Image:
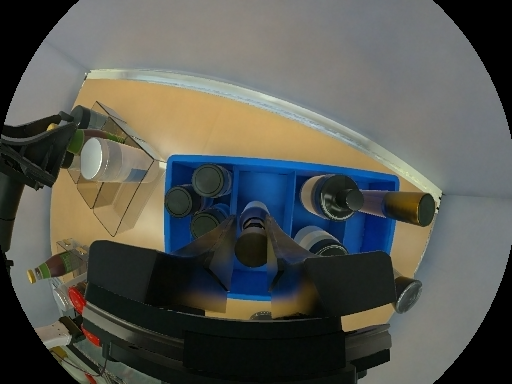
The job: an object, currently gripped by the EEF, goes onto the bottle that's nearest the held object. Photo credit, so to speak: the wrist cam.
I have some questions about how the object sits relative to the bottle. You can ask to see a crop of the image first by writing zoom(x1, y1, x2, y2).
zoom(200, 190, 300, 290)
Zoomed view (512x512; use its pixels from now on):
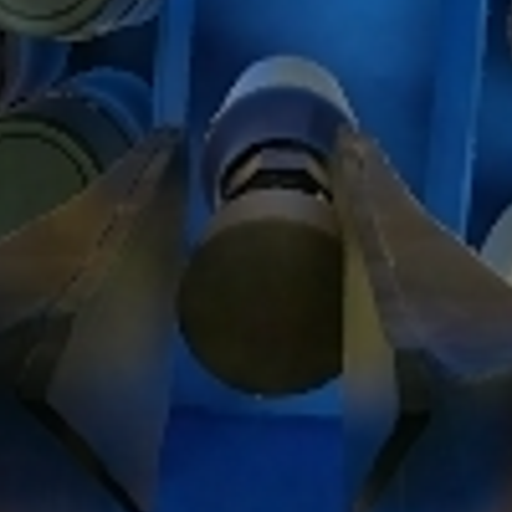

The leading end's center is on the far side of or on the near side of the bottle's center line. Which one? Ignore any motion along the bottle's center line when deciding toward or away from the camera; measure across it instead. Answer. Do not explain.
Far side

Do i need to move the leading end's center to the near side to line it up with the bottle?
Yes

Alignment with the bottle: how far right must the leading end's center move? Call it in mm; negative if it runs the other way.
0

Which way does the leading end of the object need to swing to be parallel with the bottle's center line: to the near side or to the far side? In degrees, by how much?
0.1° to the near side
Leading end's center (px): (277, 271)
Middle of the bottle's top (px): (280, 223)
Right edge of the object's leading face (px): (364, 275)
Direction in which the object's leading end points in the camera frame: [0.02, -0.03, 1.00]
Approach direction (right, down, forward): [0.01, -0.03, 1.00]
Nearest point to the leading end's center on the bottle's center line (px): (279, 251)
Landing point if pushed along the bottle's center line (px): (279, 242)
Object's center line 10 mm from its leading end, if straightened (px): (276, 292)
